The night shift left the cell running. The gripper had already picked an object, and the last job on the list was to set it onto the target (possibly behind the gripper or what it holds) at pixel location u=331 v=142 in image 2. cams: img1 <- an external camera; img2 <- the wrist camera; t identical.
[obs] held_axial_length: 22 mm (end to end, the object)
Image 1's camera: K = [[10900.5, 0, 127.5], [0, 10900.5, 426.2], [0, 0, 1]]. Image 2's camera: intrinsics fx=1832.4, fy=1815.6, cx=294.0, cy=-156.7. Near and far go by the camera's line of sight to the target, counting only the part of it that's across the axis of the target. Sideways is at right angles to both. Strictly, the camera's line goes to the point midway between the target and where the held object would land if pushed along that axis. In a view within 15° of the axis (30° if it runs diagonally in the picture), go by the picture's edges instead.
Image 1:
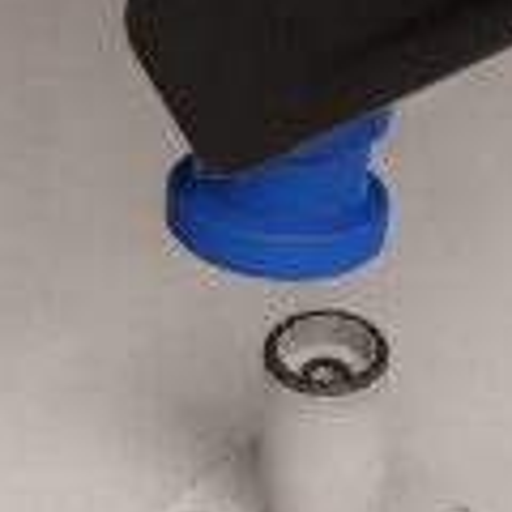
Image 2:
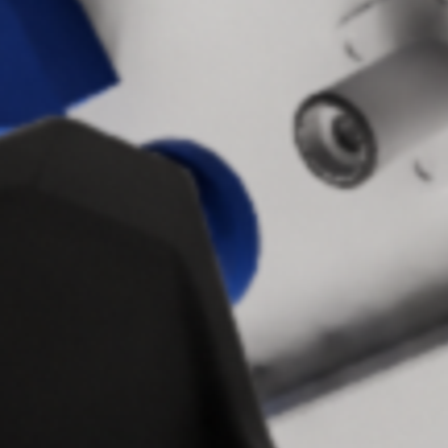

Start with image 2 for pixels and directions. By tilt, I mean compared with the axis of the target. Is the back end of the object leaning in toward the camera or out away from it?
toward
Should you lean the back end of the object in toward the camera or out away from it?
away
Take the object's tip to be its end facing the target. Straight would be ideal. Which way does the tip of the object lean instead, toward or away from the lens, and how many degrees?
Away from the lens, 13°
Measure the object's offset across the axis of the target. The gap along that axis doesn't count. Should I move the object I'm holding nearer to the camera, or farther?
I should move it nearer.
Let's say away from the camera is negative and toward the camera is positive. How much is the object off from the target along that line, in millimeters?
-5.3 mm
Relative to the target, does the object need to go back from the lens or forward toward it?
Forward toward the lens, 5.3 mm.
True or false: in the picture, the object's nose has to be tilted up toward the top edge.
True
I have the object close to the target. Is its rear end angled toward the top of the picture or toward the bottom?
Top
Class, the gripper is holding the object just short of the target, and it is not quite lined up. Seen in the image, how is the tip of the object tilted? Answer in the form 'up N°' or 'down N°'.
down 4°
